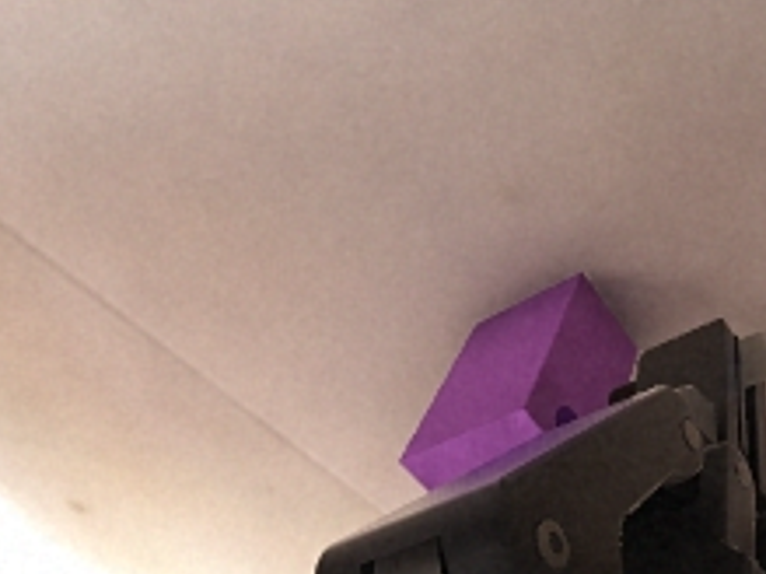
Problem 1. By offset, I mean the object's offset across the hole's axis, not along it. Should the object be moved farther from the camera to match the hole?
Yes
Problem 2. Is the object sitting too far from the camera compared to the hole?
No
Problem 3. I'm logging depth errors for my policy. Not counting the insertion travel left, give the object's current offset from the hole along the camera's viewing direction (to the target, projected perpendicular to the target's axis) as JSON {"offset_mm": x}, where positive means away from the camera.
{"offset_mm": -3}
